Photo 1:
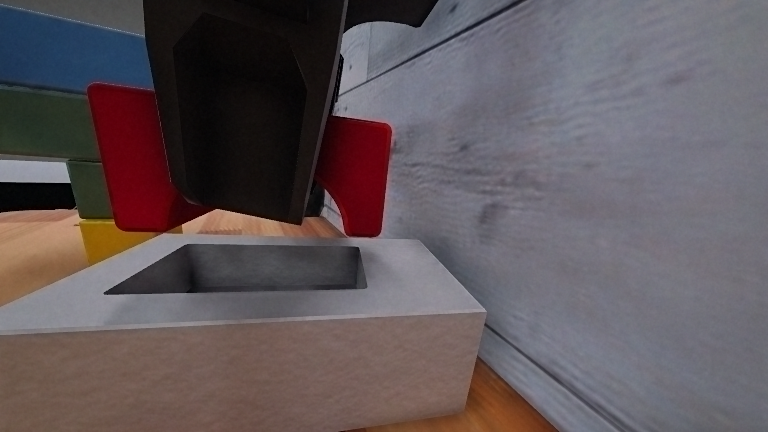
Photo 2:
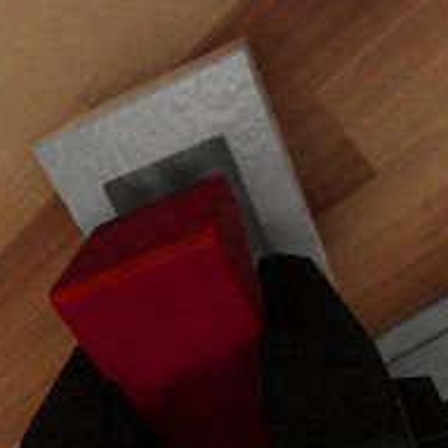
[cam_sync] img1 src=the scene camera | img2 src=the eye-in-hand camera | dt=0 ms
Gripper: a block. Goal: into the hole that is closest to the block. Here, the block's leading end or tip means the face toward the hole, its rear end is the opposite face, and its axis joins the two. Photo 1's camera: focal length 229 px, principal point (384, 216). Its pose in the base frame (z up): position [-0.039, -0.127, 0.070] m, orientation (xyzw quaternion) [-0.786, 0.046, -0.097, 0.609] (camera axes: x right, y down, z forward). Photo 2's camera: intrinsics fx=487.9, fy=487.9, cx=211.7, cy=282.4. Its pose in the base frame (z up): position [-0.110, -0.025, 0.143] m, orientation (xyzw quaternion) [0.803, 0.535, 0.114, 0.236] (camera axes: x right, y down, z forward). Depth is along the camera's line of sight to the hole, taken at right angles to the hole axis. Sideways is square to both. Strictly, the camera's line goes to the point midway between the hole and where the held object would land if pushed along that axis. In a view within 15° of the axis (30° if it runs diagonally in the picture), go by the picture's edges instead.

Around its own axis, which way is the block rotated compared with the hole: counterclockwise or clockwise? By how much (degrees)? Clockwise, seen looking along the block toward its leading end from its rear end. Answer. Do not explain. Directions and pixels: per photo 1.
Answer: 1 degree counterclockwise
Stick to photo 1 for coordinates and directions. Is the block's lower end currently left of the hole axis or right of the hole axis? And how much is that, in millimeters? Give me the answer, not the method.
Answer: 3 mm right
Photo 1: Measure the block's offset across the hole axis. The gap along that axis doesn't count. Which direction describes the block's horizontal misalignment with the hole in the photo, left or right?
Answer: Right
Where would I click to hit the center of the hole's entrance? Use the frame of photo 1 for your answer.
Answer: (267, 263)
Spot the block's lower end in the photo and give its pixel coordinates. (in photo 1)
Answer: (277, 220)
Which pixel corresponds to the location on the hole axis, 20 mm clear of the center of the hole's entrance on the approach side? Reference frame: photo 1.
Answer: (265, 201)
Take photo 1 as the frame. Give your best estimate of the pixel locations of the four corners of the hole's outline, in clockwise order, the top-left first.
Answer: (99, 295), (186, 243), (358, 246), (368, 289)
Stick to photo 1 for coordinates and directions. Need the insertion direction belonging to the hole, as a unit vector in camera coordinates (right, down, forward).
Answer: [-0.10, 0.97, 0.24]
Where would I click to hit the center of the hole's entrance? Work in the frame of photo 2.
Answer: (213, 269)
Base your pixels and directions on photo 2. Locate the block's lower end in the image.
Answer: (216, 309)
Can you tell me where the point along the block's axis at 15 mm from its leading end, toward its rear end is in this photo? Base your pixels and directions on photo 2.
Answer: (213, 349)
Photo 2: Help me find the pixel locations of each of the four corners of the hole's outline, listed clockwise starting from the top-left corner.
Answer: (100, 184), (222, 132), (310, 342), (205, 372)
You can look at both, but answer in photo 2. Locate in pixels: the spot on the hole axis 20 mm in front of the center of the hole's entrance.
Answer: (206, 313)
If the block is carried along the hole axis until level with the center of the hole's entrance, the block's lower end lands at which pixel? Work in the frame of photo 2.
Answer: (220, 278)
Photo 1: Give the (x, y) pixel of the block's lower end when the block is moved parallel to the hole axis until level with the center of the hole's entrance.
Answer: (278, 262)
